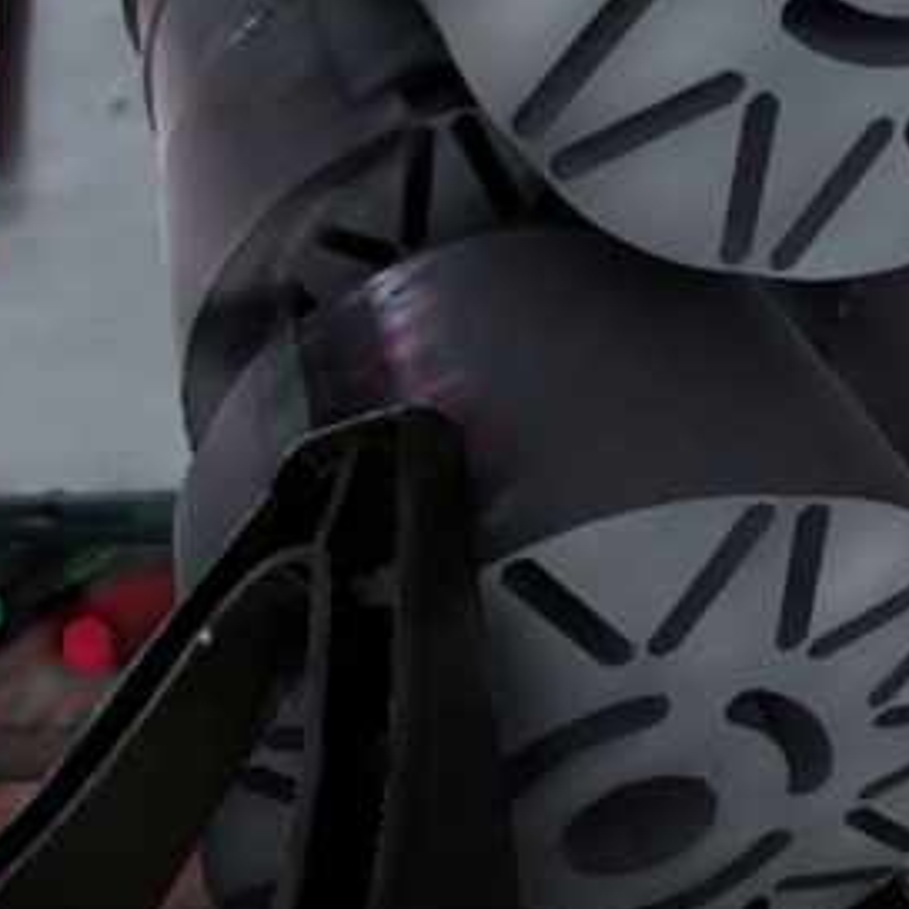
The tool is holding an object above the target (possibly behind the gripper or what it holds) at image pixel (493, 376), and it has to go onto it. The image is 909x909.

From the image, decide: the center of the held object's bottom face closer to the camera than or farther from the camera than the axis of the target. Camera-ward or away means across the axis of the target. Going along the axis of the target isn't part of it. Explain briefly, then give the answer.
Leading end at (521, 533), target at (493, 376)
Gap along the axis ≈ 22.2 mm
Pushed straight on, it lands at (468, 401)
Its miss has a component of 14.0 px farther from the camera
Scale that way ≈ 6.0 px/mm
Offset = 14.0 / 6.0 = 2.3 mm
Final answer: Farther
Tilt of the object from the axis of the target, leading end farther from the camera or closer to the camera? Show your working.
If it were straight, the object would be seen about 50° from end-on
It's seen about 44° from end-on
Its tail end leans 50 - 44 = 6° closer to the camera, so its leading end points farther from the camera
Final answer: Farther
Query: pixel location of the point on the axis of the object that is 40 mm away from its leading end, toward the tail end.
(638, 822)
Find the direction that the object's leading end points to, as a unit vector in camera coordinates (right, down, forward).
[-0.27, -0.49, 0.83]
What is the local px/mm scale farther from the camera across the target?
6.1
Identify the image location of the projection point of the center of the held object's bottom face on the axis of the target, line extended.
(548, 507)
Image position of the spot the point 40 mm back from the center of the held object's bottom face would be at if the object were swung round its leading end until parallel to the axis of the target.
(648, 845)
